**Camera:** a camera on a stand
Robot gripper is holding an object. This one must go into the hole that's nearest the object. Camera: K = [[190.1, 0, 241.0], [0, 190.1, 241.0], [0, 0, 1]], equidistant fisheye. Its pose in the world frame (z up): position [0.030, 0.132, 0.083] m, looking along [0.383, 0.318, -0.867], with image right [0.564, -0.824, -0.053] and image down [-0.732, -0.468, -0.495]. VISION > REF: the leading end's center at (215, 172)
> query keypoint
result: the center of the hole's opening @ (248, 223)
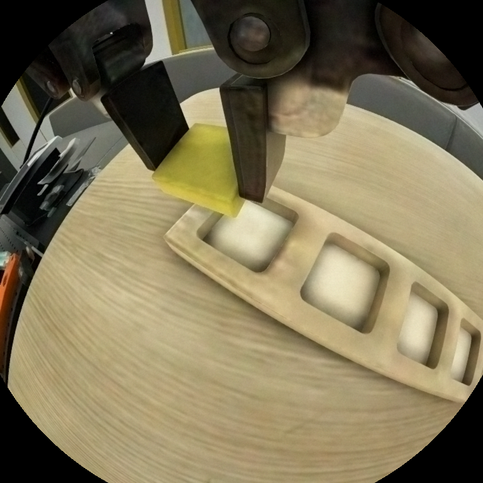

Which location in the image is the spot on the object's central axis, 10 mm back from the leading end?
(209, 154)

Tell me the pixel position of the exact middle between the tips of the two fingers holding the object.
(213, 165)

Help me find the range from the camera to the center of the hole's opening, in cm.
8.4 cm

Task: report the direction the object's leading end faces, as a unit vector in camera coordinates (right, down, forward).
[0.11, 0.32, 0.94]

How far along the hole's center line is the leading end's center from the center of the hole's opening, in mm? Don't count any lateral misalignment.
24 mm

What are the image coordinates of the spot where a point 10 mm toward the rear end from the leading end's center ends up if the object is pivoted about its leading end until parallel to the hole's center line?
(211, 150)

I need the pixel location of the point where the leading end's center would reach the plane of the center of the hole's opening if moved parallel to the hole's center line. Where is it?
(223, 211)

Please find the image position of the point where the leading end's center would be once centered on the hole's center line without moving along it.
(247, 183)

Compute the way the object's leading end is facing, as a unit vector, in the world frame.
[0.19, 0.06, -0.98]

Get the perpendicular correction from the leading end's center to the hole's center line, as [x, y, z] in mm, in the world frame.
[0.7, -13.4, 0.0]

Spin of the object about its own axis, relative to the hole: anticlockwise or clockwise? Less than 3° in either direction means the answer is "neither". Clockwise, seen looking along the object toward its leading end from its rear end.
Anticlockwise

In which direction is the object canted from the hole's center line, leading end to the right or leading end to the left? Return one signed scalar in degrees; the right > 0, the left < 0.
5

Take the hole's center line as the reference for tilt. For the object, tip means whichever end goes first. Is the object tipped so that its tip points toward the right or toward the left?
Its tip points toward the right.

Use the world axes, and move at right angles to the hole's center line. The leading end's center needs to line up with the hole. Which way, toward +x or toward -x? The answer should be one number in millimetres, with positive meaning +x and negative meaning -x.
1

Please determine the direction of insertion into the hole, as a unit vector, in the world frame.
[0.00, 0.00, -1.00]

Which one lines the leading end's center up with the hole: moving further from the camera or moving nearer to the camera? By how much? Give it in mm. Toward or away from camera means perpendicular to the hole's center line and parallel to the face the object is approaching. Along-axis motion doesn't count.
8 mm nearer

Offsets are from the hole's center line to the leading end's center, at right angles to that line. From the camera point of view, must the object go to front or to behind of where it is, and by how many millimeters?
To front, 8 mm

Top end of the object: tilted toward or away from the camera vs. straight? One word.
toward

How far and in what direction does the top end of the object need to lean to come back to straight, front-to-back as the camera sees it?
11° away from the camera
